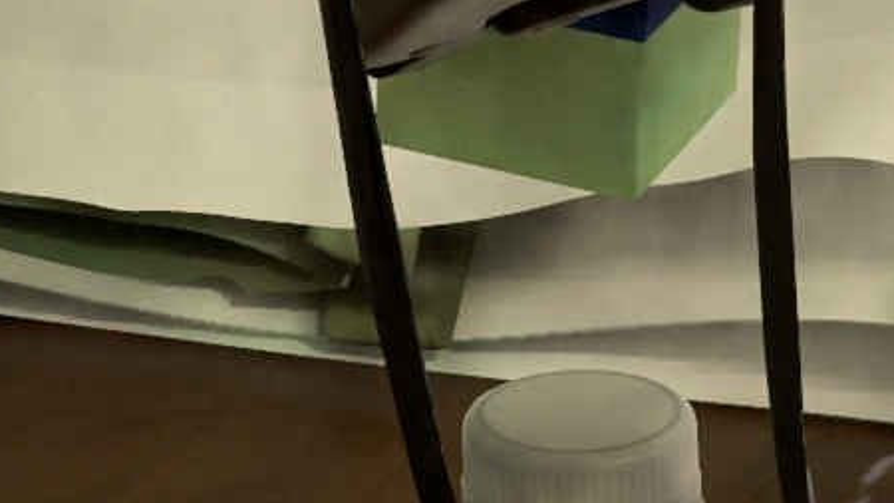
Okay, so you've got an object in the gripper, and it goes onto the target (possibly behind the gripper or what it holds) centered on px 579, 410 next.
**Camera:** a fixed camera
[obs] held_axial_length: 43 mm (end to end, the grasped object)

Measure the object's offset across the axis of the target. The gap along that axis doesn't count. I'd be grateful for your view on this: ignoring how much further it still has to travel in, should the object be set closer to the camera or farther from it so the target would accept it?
farther

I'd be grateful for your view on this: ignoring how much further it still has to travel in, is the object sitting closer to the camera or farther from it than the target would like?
closer

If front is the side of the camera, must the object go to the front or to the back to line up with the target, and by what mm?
To the back, 2 mm.

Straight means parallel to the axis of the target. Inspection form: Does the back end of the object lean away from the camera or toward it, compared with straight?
The back end leans 6° toward the camera.

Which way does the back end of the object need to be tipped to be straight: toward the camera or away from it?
The back end needs to be tipped away from the camera.

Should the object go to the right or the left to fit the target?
It should go to the right.

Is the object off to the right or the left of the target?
It's off to the left.

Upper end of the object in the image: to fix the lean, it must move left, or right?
left

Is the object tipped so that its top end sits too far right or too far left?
right

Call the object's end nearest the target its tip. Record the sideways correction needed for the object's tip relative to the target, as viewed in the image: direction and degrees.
Right, 4°
